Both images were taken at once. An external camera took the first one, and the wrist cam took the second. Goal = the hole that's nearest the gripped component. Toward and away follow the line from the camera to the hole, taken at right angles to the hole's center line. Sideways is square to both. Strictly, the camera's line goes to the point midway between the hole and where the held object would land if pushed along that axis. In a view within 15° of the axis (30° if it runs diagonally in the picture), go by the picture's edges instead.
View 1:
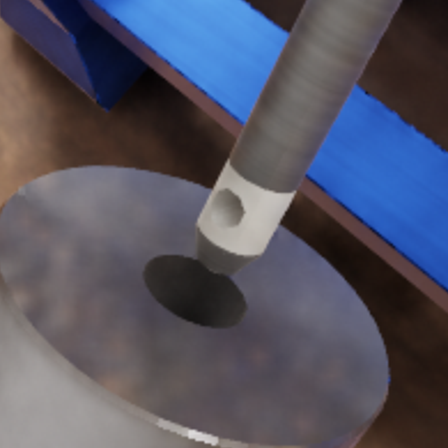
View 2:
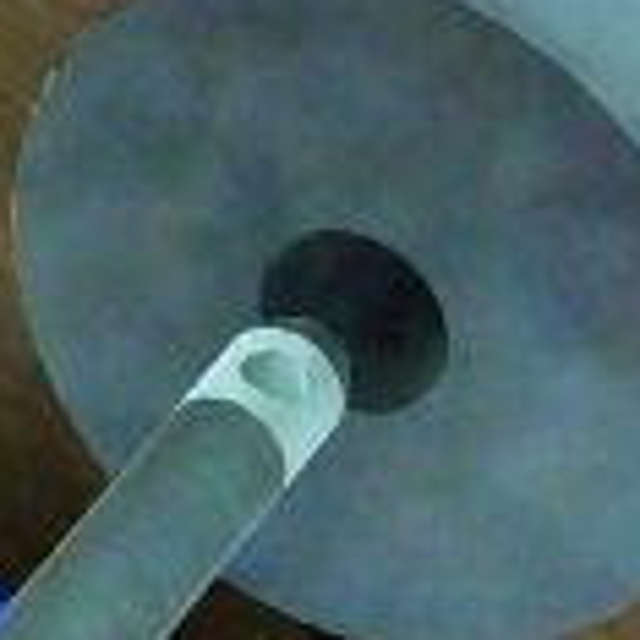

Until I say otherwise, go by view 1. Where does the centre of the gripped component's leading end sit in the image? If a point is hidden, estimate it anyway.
x=216, y=262

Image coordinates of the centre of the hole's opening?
x=195, y=290

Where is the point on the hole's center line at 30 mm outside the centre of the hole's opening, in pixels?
x=343, y=16

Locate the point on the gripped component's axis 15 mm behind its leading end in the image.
x=286, y=129

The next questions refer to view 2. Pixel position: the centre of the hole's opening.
x=352, y=323

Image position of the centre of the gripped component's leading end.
x=310, y=351

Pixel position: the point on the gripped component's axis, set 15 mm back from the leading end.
x=186, y=501

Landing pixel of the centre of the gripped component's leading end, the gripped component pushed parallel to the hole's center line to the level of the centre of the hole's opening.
x=343, y=315

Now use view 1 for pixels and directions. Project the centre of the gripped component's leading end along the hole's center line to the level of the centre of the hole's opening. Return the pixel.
x=199, y=294

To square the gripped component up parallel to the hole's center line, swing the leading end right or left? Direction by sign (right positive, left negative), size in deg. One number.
-0.9

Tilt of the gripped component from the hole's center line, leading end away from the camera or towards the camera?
Towards

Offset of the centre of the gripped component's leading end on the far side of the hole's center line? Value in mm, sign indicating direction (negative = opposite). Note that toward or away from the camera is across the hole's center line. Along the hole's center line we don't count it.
-0.4
